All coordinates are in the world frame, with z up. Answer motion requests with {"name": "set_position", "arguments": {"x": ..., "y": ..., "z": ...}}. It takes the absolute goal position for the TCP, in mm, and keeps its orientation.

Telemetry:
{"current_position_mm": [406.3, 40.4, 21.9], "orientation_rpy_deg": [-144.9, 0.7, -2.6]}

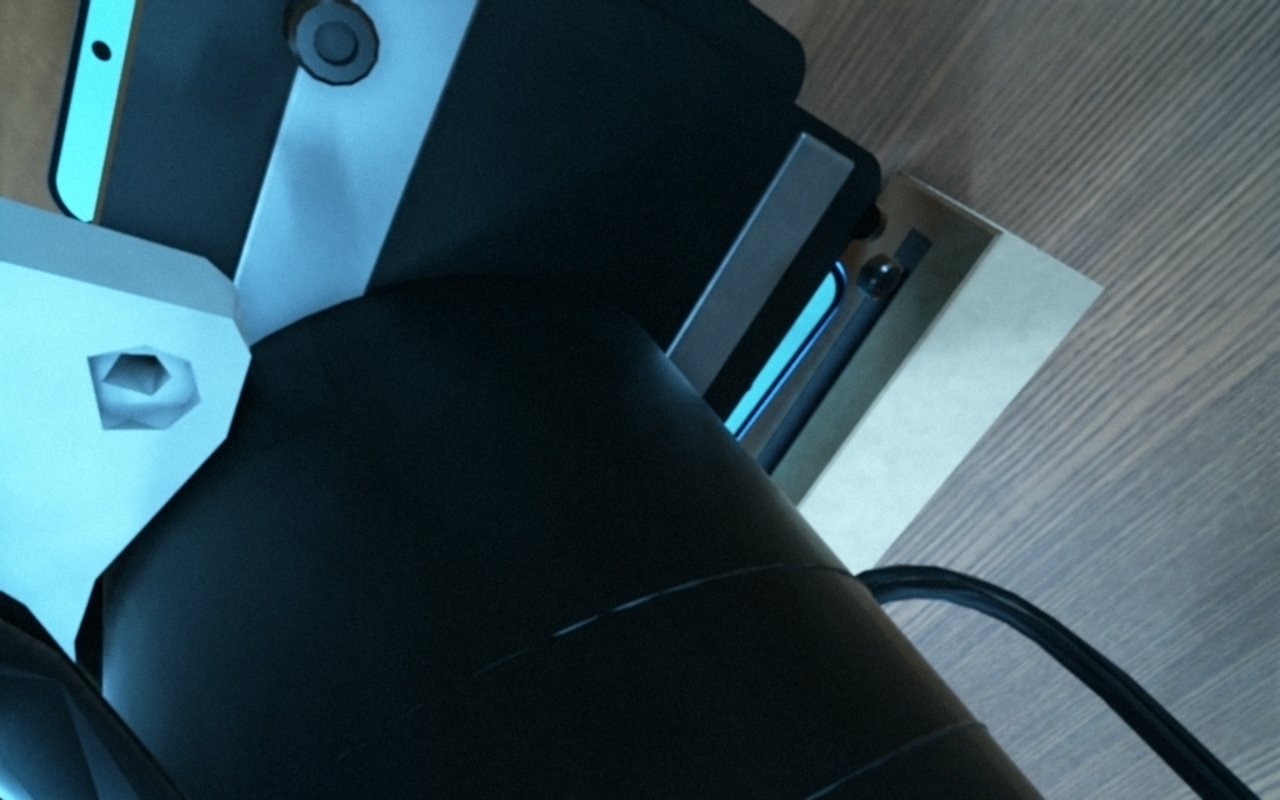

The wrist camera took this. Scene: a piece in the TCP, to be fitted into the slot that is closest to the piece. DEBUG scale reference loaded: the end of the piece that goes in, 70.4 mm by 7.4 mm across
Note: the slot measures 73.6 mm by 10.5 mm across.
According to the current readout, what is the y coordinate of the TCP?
40.4 mm
